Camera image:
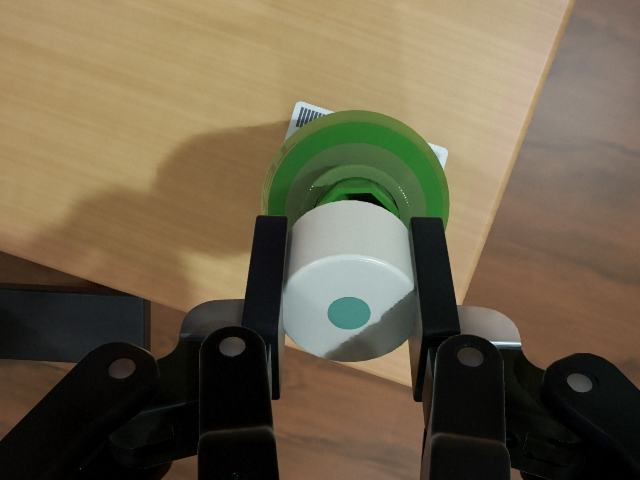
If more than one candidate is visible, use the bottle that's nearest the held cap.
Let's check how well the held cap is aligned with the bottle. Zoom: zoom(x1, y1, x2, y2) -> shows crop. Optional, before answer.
zoom(250, 150, 440, 340)
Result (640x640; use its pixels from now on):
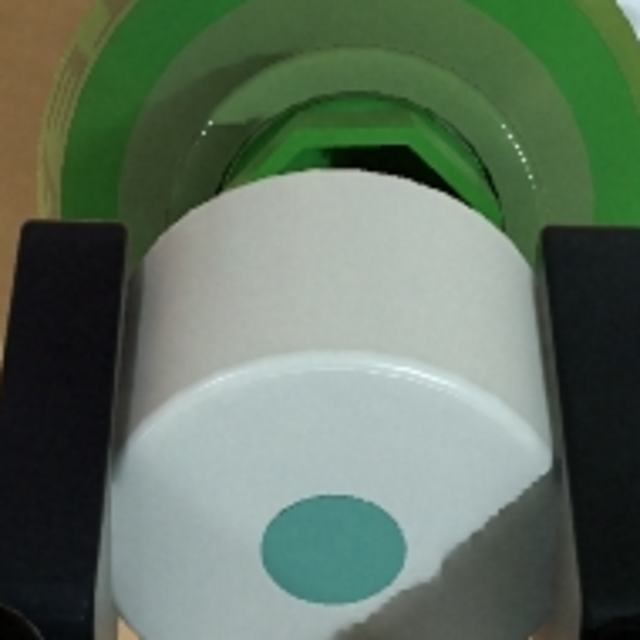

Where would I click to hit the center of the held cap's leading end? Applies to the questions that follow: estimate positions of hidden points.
[332, 347]

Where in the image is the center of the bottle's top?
[358, 270]

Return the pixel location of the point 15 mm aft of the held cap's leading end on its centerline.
[333, 491]

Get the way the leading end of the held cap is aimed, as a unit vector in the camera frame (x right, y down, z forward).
[0.03, -0.59, 0.80]

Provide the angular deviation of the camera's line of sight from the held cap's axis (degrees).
37.4°

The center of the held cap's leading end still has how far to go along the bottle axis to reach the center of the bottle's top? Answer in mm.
Hard to tell from nearly end-on: probably 29 to 51 mm. A look from the side would help.

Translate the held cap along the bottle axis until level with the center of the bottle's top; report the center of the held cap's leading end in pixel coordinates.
[333, 274]

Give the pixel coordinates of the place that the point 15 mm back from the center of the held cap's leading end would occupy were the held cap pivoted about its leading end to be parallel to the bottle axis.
[332, 390]

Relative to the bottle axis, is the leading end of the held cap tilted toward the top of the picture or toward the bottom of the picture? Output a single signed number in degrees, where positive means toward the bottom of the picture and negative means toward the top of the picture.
-27.1

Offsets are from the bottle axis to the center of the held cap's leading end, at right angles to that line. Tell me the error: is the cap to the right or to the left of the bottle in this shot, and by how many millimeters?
To the left, 2.0 millimeters

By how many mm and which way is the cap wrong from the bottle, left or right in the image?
2.0 mm left

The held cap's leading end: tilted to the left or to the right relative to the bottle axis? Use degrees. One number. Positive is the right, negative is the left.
-0.3
